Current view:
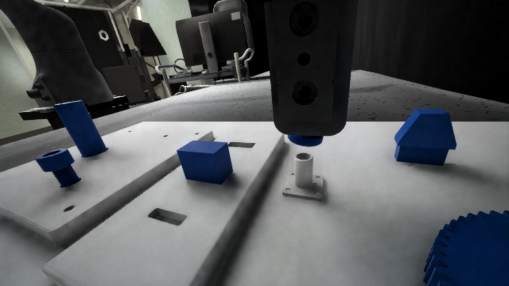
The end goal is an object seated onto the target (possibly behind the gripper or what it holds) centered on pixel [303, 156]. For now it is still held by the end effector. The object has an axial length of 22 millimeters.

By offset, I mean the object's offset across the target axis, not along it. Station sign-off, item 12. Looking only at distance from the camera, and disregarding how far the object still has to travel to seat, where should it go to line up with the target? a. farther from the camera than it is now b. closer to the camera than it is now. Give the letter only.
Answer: a
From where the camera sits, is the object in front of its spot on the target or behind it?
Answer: in front
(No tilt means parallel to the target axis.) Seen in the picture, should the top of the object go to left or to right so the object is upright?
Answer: left
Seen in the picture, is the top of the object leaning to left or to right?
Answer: right
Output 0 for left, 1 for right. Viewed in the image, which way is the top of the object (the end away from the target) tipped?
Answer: 1
